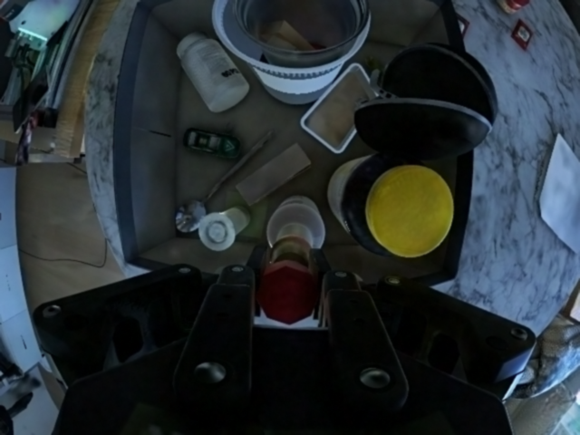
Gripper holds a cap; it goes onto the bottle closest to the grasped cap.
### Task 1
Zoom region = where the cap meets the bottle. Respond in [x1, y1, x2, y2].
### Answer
[230, 210, 340, 320]
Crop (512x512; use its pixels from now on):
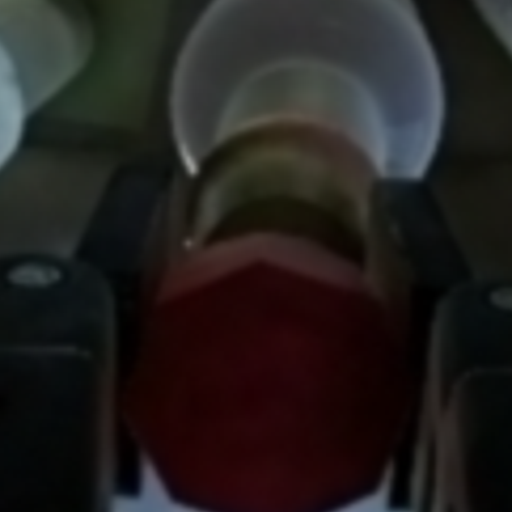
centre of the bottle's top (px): [280, 274]
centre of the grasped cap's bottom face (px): [267, 356]
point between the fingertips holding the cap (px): [268, 253]
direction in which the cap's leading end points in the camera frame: [-0.02, -0.01, 1.00]
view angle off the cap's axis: 16°
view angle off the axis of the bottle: 21°
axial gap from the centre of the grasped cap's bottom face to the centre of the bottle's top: 20.7 mm
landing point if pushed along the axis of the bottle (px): [279, 278]

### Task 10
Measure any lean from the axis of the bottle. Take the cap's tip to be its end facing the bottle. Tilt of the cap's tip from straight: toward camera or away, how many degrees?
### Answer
Away, 9°

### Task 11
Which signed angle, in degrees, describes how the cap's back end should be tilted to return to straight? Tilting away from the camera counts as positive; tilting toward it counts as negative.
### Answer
+9°

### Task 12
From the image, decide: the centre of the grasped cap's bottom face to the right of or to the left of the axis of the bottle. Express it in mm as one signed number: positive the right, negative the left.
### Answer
0.0

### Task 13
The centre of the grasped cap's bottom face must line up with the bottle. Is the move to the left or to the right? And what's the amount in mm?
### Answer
0.0 mm
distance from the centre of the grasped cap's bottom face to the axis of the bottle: 0.5 mm
